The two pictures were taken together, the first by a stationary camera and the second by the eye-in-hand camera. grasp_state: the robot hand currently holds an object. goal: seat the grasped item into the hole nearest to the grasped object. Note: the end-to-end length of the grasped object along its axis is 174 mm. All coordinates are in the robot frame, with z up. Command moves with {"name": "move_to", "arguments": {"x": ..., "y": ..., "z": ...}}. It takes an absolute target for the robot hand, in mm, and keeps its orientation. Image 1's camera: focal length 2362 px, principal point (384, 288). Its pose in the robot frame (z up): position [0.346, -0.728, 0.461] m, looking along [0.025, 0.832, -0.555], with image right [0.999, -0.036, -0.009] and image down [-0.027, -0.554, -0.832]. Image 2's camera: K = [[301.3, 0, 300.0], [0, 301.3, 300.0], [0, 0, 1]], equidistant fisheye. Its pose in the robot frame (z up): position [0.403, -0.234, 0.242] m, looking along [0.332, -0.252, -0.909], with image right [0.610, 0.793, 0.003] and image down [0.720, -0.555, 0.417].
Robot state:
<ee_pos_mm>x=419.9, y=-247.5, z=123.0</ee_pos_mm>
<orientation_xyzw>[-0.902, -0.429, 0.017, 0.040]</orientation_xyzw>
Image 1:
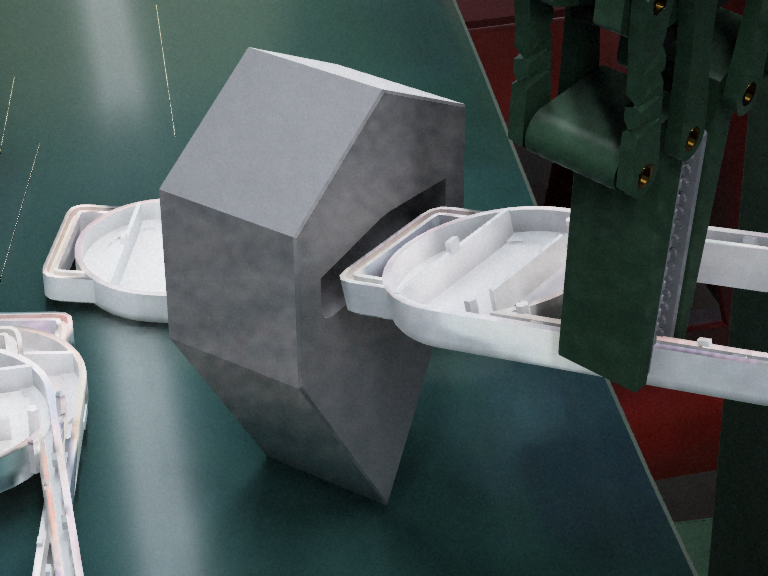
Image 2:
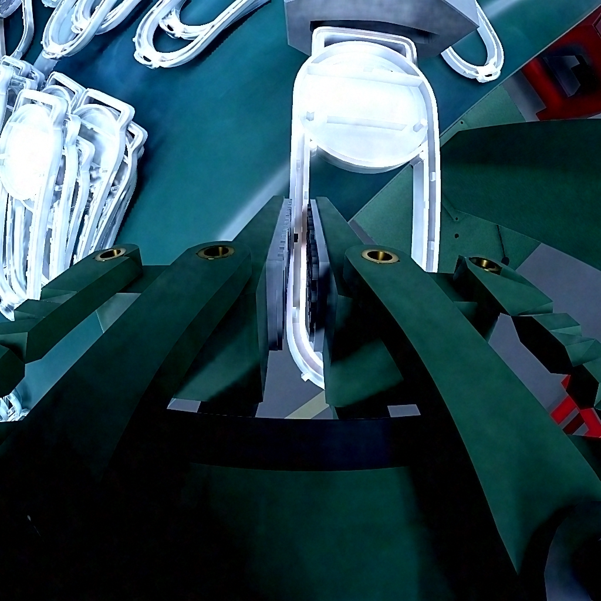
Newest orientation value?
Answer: [-0.902, -0.429, 0.017, 0.040]

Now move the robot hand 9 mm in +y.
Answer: {"name": "move_to", "arguments": {"x": 419.9, "y": -238.5, "z": 123.0}}

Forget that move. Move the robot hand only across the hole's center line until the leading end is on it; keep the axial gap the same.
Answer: {"name": "move_to", "arguments": {"x": 424.1, "y": -241.6, "z": 121.9}}
